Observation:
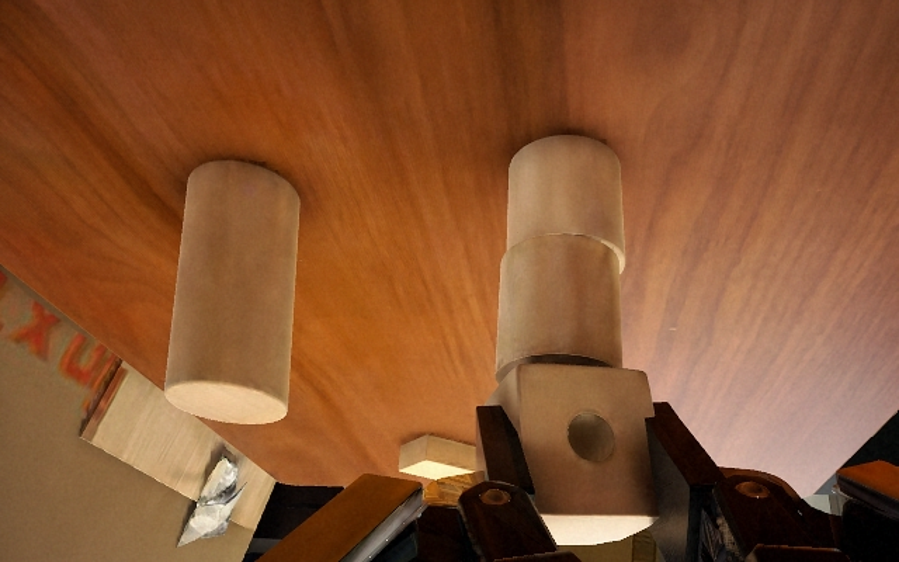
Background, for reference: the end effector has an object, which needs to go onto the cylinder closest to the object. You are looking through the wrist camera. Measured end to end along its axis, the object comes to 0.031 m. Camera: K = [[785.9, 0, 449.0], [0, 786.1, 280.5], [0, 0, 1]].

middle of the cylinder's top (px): [558, 380]
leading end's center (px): [558, 389]
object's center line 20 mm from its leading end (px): [567, 480]
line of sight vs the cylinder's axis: 68 degrees
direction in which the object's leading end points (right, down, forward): [-0.03, -0.88, 0.48]
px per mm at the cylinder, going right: 4.5
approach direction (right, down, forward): [0.06, -0.88, 0.48]
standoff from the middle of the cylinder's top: 3.4 mm
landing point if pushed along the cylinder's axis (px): [558, 375]
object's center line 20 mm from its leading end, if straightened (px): [559, 480]
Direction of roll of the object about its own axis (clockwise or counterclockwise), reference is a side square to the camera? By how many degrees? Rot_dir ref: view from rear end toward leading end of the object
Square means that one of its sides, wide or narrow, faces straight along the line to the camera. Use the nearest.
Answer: 22 degrees clockwise
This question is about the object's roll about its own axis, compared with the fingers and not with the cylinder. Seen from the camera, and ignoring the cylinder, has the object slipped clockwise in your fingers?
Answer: Yes
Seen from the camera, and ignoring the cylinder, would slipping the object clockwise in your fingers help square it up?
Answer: No
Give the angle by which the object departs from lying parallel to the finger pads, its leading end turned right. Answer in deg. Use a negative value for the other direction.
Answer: 0
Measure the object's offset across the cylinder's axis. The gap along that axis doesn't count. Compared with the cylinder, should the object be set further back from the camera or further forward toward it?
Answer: Further back
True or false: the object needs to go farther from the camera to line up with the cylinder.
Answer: True
